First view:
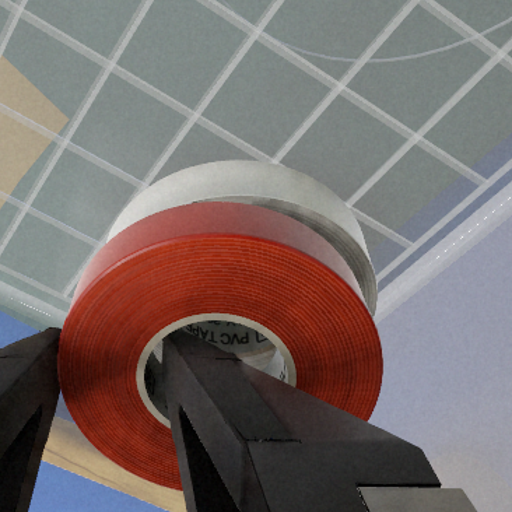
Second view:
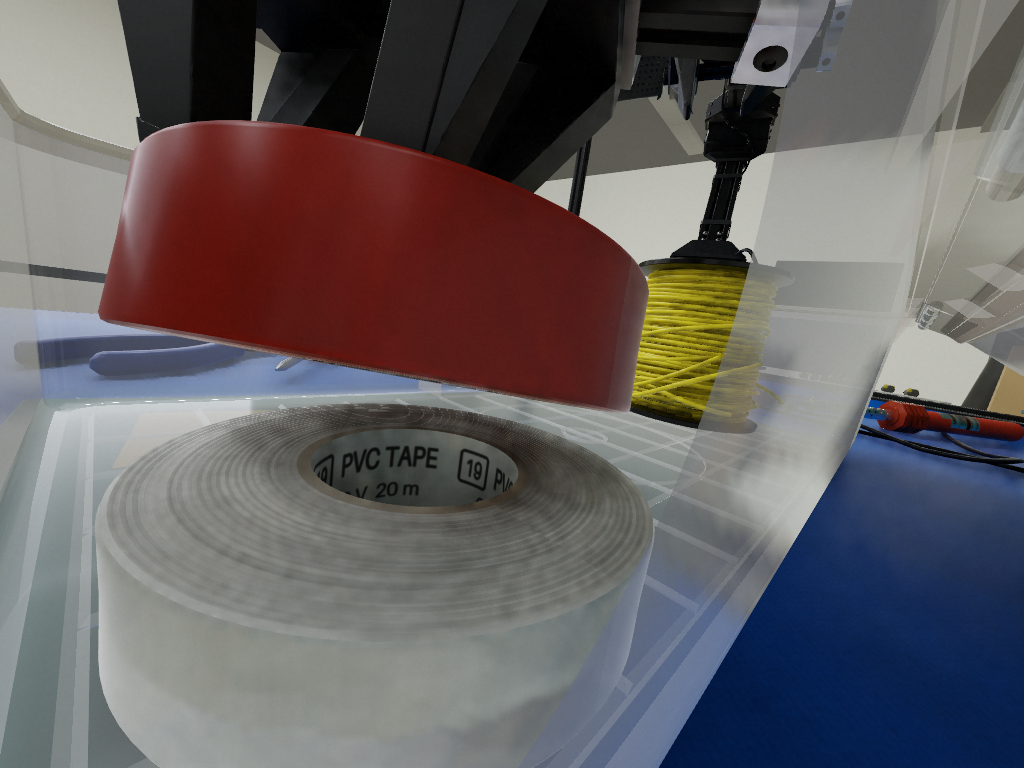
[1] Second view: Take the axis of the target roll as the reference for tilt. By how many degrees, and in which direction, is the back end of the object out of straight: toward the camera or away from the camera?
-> 10.6°, away from the camera
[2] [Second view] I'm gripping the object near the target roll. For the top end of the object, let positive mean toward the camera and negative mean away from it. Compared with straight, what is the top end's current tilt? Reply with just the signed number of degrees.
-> -10.6
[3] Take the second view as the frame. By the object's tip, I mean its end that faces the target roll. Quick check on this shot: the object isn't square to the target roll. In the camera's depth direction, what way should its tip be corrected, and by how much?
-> Away from the camera, 10.6°
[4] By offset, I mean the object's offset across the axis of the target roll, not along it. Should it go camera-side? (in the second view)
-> Yes.
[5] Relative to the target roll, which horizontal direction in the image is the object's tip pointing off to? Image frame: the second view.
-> Left
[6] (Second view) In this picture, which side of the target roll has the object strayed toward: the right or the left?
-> It has strayed toward the left.
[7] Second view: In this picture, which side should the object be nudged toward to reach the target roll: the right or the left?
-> It should be nudged toward the right.
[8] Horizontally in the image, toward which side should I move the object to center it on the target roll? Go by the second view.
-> The right.
